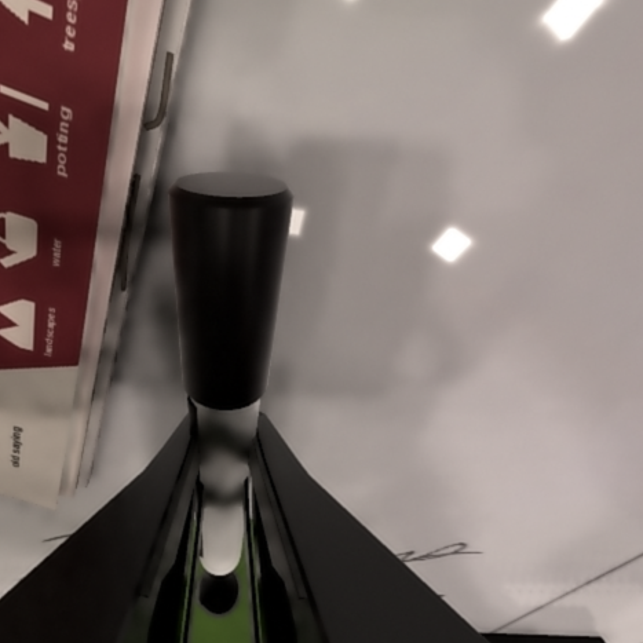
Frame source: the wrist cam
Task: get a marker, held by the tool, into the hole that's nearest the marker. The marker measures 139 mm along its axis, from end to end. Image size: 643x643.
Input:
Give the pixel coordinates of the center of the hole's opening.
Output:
x=218, y=589
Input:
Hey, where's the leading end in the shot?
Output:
x=220, y=551
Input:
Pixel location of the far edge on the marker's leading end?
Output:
x=221, y=528
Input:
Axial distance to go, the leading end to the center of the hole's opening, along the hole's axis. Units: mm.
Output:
32 mm
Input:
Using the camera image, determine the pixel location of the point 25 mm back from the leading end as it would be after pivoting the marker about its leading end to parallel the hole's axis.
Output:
x=221, y=520
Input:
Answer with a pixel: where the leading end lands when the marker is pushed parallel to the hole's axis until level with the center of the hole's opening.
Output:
x=218, y=582
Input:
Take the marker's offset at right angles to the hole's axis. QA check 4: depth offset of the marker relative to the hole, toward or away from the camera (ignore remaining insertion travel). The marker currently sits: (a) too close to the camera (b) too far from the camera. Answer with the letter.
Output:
b
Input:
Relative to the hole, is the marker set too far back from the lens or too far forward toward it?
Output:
Too far back from the lens, 2 mm.
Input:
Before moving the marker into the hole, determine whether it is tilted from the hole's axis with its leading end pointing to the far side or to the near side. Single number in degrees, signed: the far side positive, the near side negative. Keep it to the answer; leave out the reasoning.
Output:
2
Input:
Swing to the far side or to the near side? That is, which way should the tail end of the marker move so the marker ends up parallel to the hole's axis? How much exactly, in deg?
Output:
2° to the far side
